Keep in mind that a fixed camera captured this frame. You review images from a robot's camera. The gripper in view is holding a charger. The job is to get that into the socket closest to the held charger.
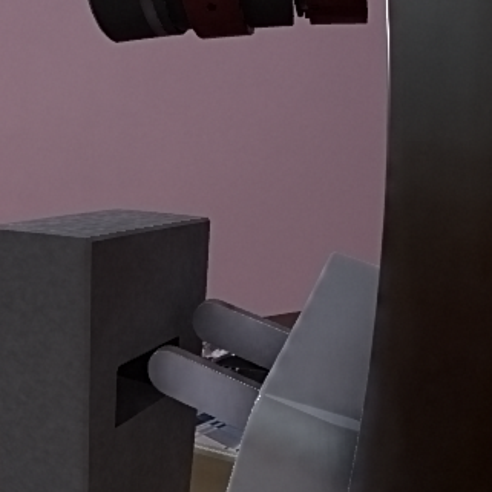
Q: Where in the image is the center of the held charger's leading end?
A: (172, 336)
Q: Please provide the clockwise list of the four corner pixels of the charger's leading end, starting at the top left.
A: (196, 293), (191, 328), (144, 384), (149, 346)
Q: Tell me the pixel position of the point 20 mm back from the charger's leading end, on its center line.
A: (324, 393)
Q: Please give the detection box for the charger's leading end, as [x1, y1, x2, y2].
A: [144, 293, 196, 384]
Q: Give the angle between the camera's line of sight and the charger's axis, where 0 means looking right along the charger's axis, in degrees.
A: 73.6°
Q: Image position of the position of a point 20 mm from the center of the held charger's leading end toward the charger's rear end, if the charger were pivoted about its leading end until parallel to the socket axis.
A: (328, 370)
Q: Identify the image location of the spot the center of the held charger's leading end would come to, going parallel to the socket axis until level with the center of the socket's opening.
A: (158, 333)
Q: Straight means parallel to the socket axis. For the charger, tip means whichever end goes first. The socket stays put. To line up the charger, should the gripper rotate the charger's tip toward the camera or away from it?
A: Rotate the tip 9.6° away from the camera.
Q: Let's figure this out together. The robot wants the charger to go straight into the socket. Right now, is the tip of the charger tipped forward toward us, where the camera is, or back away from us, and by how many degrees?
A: Forward toward us, 9.6 degrees.
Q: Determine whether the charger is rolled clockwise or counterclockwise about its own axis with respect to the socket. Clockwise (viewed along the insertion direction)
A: counterclockwise
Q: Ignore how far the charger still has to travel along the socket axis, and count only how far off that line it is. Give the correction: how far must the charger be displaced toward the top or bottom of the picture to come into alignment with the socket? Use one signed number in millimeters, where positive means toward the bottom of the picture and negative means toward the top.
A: +5.8 mm
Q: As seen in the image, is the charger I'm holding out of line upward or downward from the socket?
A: upward
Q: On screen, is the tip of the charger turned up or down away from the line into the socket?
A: up
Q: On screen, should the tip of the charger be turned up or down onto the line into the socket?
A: down
